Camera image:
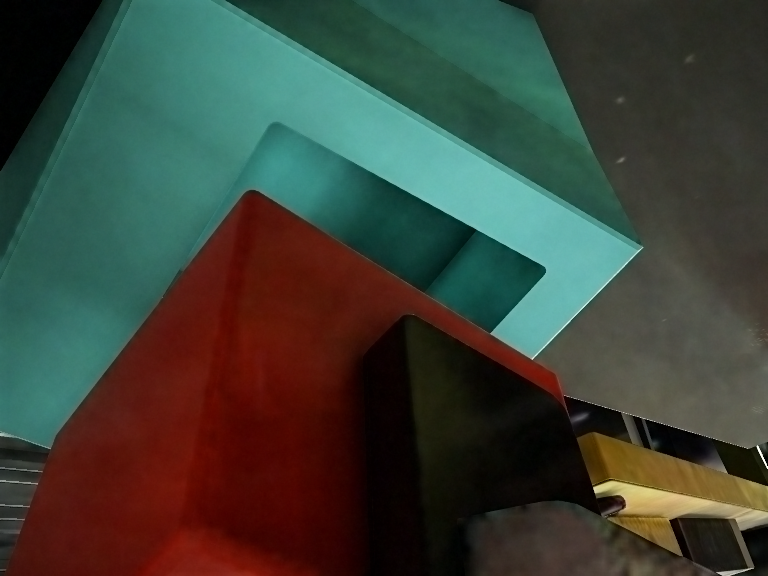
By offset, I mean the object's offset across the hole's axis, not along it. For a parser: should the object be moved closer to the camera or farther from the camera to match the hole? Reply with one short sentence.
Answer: It should be moved farther from the camera.
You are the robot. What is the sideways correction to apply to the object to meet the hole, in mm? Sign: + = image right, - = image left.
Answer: +4.0 mm
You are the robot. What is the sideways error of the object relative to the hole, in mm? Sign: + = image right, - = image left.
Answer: -4.0 mm
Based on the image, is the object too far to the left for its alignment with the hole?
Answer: Yes
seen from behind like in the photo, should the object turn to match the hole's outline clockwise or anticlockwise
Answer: anticlockwise
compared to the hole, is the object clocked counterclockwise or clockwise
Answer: clockwise
